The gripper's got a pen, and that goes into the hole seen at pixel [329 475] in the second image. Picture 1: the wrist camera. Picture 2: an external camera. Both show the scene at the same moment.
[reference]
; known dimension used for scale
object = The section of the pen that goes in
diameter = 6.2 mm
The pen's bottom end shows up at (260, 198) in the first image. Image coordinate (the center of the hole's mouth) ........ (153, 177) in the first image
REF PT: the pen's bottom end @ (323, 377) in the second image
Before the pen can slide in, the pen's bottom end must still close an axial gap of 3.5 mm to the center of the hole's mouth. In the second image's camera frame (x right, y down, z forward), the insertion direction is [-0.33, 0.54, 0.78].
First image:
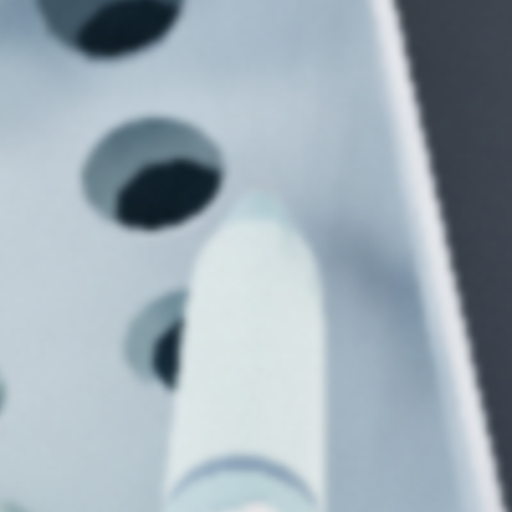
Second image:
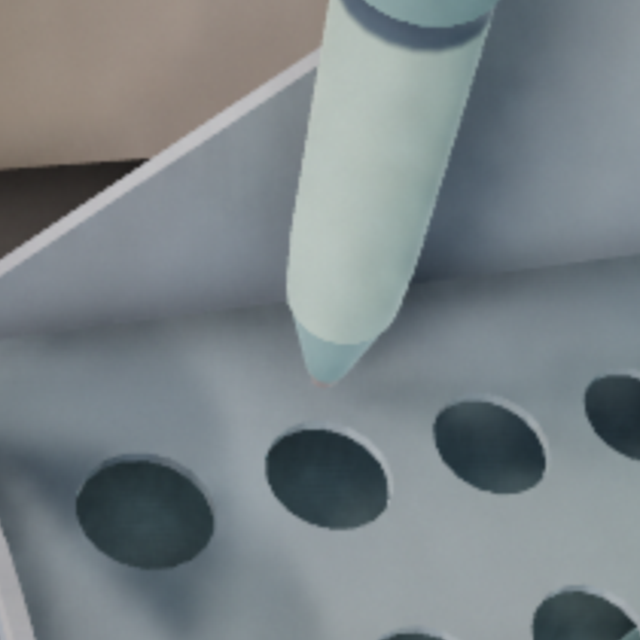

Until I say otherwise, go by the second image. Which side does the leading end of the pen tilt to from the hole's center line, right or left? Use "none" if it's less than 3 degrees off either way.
right

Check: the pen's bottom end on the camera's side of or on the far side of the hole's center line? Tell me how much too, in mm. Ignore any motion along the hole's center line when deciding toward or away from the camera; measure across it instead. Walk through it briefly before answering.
The second image: leading end at (323, 377), hole at (329, 475)
The first image: leading end at (260, 198), hole at (153, 177)
Let g be the gap along the axis, d the offset away from the second image's camera, and s the offset to the right in the second image
s ≈ -3.7 mm
In the second image it looks 8.0 mm out along the axis: 0.62 g + 0.78 d + 0.02 s = 8.0
In the first image it looks 8.2 mm across the axis (right is positive): 0.81 d - 0.58 s = 8.2
Solving: g = 3.6 mm, d = 7.5 mm
=> 7.5 mm to the far side

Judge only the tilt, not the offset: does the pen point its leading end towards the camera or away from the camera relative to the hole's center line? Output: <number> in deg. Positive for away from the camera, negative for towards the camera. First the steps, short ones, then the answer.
Leading end at (323, 377)
30 mm back along its center line: (370, 177)
If it were straight, that would be at (416, 134)
The difference has a component of 51.0 px towards the camera
At about 8.78 px/mm, that's 51.0 / 8.78 = 5.8 mm
Its back end leans asin(5.8 / 30) = 11° that way, so its leading end points away from the camera
=> 11
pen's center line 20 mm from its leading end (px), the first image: (254, 312)
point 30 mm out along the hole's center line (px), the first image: (189, 402)
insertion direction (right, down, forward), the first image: [-0.10, -0.47, 0.88]
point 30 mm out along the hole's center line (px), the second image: (424, 247)
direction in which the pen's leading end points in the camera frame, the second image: [-0.22, 0.41, 0.89]
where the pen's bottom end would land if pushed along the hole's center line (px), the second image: (314, 401)
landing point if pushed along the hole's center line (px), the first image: (255, 175)

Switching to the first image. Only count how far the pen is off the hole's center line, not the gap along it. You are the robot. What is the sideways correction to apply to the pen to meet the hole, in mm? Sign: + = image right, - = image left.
-8.2 mm
